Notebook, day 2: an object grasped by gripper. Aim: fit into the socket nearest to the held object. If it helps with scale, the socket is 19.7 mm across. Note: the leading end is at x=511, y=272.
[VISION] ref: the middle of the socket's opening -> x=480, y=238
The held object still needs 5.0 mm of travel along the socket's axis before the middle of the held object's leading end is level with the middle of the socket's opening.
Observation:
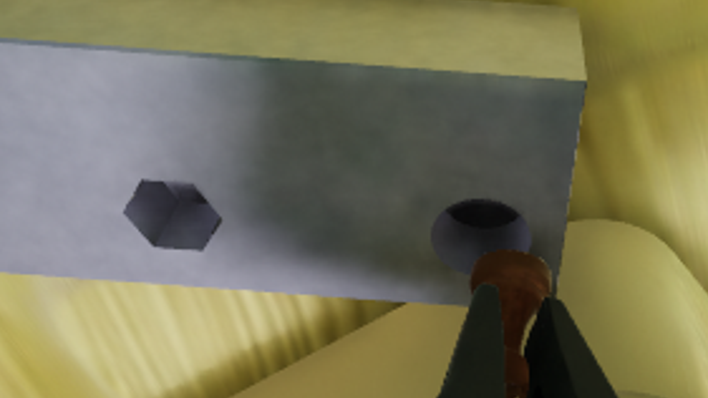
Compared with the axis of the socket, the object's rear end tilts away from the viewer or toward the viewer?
away
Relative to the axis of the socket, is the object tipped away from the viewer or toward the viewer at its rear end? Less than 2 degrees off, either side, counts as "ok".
away
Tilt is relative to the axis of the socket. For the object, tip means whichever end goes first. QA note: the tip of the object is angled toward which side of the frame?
Right
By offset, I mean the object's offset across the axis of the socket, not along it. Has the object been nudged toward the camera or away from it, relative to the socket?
Away from it
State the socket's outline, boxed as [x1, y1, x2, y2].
[430, 199, 530, 276]
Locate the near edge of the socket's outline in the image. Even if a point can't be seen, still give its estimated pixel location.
x=482, y=198
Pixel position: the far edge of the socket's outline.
x=479, y=276
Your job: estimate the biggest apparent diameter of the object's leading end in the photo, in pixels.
80
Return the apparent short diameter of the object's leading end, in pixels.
47
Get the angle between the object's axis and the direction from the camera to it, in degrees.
55
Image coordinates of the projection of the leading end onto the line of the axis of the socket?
x=479, y=256
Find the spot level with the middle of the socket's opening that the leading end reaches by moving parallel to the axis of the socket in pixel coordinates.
x=511, y=255
